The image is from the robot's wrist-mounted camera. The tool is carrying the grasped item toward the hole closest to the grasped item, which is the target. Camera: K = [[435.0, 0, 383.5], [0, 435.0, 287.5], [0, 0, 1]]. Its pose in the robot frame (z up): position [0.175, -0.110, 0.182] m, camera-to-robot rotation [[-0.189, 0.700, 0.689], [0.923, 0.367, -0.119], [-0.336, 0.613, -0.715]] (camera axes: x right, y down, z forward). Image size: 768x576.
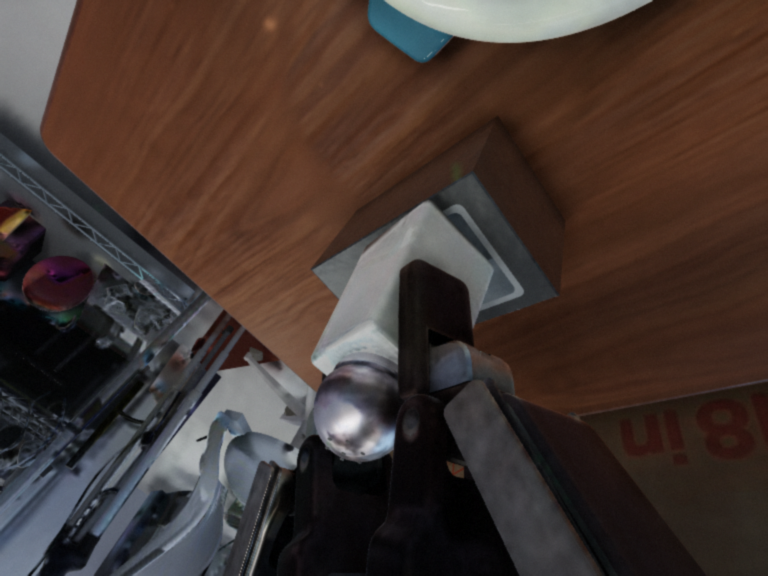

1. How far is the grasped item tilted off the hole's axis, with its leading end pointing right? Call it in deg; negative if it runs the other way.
-1.2
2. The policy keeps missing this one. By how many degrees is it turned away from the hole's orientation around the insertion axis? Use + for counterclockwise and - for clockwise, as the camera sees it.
5.8°
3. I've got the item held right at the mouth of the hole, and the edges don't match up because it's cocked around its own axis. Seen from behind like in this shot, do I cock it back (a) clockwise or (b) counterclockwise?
a
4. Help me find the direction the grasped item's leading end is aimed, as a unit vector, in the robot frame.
[-0.02, -0.02, -1.00]
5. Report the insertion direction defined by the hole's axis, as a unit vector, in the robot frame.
[0.00, 0.00, -1.00]
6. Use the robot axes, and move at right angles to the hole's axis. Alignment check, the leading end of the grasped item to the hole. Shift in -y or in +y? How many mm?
7.8 mm +y
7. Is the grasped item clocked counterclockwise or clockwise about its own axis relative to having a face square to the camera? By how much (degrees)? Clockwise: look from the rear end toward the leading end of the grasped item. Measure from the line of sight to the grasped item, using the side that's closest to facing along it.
27.9° clockwise
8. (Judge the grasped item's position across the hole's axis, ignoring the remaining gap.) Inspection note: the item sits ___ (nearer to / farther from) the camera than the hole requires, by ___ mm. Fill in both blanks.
Nearer to, 7.0 mm
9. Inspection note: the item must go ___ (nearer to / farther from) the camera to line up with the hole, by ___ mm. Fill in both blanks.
Farther from, 7.0 mm
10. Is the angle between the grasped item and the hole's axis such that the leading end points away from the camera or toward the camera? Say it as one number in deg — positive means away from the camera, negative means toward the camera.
-0.8
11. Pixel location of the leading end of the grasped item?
(428, 256)
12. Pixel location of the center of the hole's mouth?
(445, 272)
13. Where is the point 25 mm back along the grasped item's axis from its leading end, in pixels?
(409, 301)
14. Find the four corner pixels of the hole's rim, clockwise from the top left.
(378, 254), (457, 210), (517, 291), (435, 321)
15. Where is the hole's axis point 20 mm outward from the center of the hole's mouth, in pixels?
(431, 306)
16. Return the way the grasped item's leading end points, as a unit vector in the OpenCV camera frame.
[0.32, -0.63, 0.71]
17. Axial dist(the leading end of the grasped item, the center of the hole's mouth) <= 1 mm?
No
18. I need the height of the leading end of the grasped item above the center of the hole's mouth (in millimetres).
3.9
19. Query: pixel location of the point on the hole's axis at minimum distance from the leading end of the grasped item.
(442, 278)
